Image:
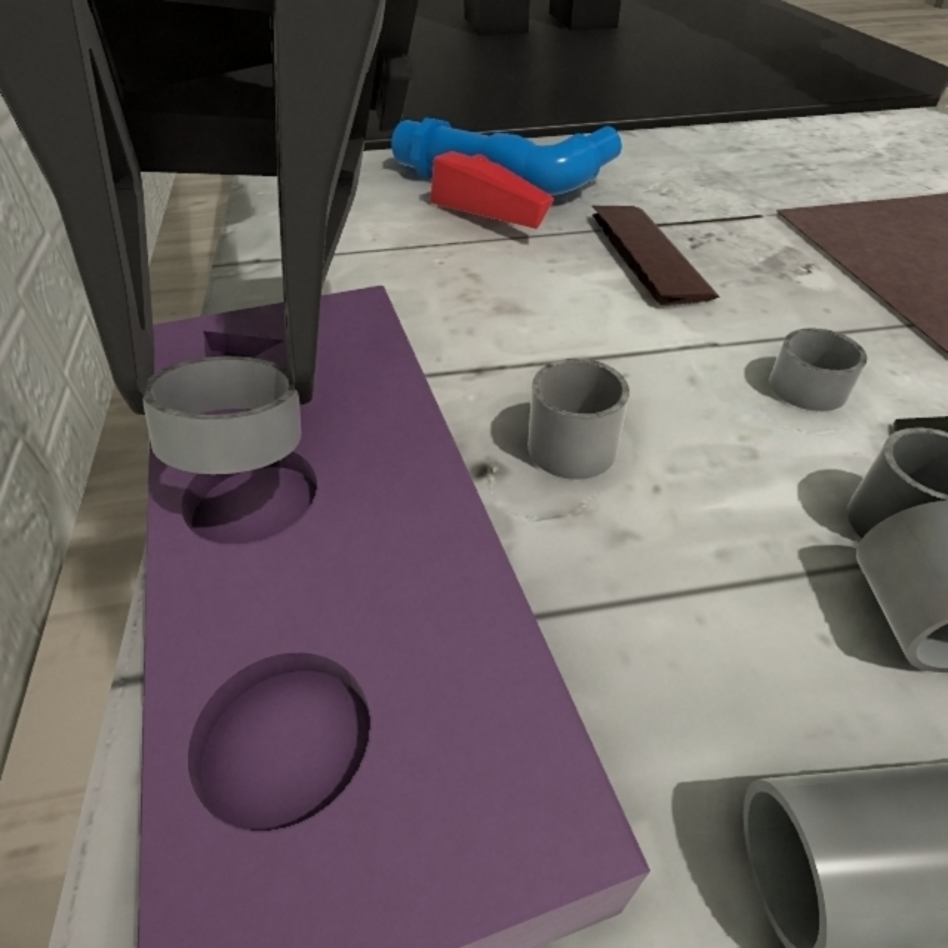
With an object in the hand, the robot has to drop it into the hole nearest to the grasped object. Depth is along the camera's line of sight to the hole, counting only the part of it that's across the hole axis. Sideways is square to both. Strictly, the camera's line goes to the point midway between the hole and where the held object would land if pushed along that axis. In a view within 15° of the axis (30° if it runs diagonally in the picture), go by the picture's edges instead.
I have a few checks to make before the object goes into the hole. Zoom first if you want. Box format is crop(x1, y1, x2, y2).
crop(140, 360, 380, 600)
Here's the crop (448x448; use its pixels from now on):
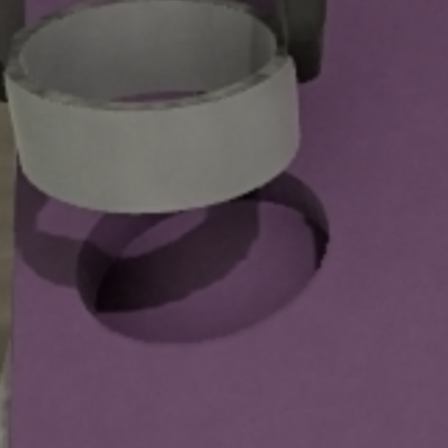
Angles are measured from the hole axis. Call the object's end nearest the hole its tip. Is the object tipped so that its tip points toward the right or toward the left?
Its tip points toward the left.
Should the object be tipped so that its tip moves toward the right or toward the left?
Its tip should move toward the right.
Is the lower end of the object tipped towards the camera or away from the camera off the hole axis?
towards
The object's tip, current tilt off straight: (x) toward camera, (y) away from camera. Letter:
x
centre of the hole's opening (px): [204, 246]
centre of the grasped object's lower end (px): [164, 142]
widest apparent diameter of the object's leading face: 279 px
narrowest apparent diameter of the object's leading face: 127 px
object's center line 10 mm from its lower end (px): [153, 55]
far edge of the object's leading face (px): [139, 86]
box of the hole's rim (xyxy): [76, 162, 328, 343]
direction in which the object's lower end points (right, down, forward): [-0.09, 0.84, 0.53]
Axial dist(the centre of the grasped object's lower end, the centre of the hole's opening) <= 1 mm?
no
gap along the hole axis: 1.61 cm
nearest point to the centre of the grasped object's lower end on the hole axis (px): [165, 142]
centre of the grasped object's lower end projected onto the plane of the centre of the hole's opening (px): [203, 247]
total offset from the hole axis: 0.01 cm
